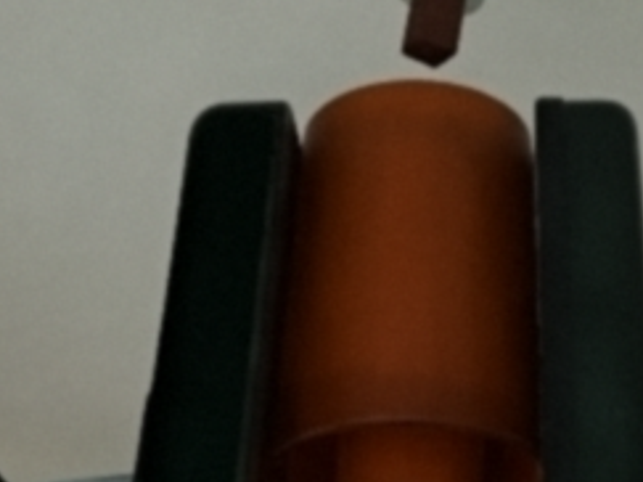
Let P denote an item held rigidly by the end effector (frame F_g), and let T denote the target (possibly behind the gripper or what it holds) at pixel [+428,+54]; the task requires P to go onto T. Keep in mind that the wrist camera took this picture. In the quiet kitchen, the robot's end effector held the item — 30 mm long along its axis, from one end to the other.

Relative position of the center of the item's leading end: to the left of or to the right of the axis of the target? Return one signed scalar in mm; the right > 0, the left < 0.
0.4
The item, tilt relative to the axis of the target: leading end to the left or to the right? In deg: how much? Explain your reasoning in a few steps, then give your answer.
Leading end at (417, 143)
20 mm back along its center line: (411, 392)
If it were straight, that would be at (372, 396)
The difference has a component of 38.0 px to the right
At about 14.39 px/mm, that's 38.0 / 14.39 = 2.6 mm
Its back end leans asin(2.6 / 20) = 7° that way, so its leading end points to the left
Answer: 7 degrees left
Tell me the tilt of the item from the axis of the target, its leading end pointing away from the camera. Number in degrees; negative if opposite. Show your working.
If it were straight, the item would be seen about 62° from end-on
It's seen about 58° from end-on
Its back end leans 62 - 58 = 4° nearer to the camera, so its leading end points further from the camera
Answer: 4
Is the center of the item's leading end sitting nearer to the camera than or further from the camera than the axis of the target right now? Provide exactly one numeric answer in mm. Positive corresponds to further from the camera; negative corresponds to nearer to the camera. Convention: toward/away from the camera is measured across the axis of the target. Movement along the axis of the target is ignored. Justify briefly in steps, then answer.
Leading end at (417, 143), target at (428, 54)
Gap along the axis ≈ 7.0 mm
Pushed straight on, it lands at (430, 67)
Its miss has a component of 12.3 px further from the camera
Scale that way ≈ 6.41 px/mm
Offset = 12.3 / 6.41 = 1.9 mm
Answer: 1.9
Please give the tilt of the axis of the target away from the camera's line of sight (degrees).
58
